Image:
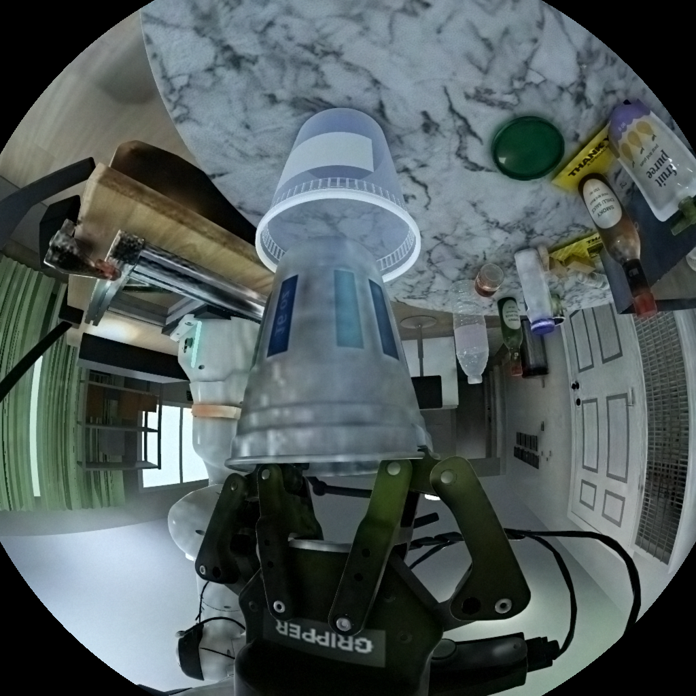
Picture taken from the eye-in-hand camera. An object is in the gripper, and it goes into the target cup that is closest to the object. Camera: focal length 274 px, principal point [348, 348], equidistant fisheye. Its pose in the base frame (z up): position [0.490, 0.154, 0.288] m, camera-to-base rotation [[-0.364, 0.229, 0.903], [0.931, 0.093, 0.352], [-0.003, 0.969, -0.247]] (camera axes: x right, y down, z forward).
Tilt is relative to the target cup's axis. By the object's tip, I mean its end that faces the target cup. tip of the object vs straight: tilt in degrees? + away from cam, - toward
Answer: +16°
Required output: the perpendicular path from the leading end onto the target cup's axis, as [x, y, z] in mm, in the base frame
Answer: [-1.5, 5.8, 0.0]
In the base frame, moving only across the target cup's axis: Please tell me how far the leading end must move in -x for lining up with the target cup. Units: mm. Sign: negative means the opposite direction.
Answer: 2
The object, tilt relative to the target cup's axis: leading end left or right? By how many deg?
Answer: 2° left
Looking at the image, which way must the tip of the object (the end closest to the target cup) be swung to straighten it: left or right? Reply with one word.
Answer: right
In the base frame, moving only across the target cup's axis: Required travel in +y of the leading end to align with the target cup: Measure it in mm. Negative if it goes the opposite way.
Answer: 6
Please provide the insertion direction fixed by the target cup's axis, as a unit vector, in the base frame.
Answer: [0.00, 0.00, -1.00]
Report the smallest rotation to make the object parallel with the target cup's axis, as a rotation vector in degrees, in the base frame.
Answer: [-3, 16, 0]
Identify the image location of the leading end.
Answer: [328, 272]
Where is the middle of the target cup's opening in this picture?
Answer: [337, 253]
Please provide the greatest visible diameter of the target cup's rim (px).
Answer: 158
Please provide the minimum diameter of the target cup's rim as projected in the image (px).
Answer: 90
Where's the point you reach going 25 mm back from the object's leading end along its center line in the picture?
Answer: [328, 300]
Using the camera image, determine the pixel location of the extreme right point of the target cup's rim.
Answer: [414, 258]
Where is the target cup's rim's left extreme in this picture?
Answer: [259, 253]
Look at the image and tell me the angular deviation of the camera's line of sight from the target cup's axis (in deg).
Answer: 56
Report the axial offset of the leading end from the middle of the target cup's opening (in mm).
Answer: 16
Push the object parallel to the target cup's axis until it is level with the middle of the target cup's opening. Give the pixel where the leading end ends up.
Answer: [329, 253]
